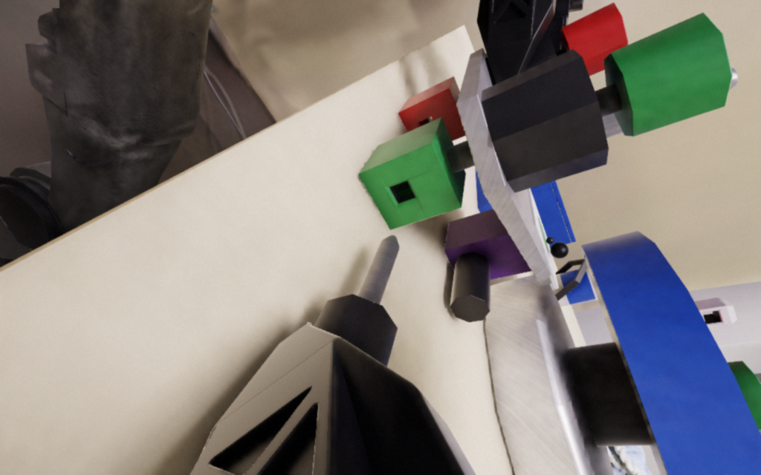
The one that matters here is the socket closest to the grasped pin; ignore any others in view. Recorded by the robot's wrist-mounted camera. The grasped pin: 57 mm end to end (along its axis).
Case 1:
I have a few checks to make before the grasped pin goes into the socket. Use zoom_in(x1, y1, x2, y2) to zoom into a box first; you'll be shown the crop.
zoom_in(290, 170, 470, 350)
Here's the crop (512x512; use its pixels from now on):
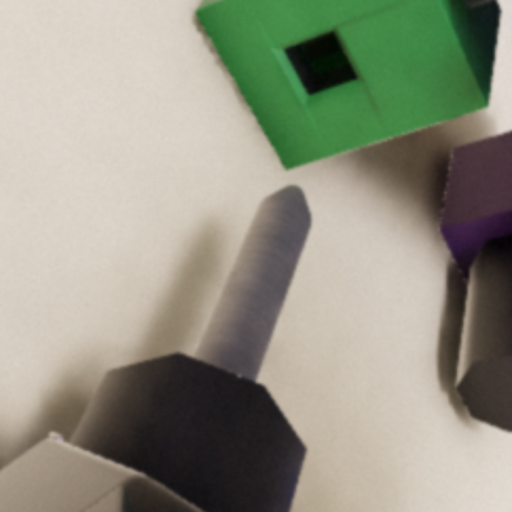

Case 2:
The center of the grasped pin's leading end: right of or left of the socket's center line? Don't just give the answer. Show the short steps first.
Leading end at [294, 192], socket at [319, 66]
Gap along the axis ≈ 22.4 mm
Pushed straight in, it lands at [340, 76]
Its miss has a component of 22.9 px right
Scale that way ≈ 9.26 px/mm
Offset = 22.9 / 9.26 = 2.5 mm
So: right

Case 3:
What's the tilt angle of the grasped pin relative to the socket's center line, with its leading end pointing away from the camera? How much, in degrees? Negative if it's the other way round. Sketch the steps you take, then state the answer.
If it were straight, the grasped pin would be seen about 37° from end-on
It's seen about 37° from end-on
Its back end leans 37 - 37 = 0°
So: 0

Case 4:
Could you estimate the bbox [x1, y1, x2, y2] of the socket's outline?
[280, 32, 358, 99]

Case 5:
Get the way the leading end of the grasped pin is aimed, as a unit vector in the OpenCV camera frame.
[0.25, -0.55, 0.80]

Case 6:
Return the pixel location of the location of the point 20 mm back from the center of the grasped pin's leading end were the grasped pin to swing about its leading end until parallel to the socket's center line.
[234, 342]
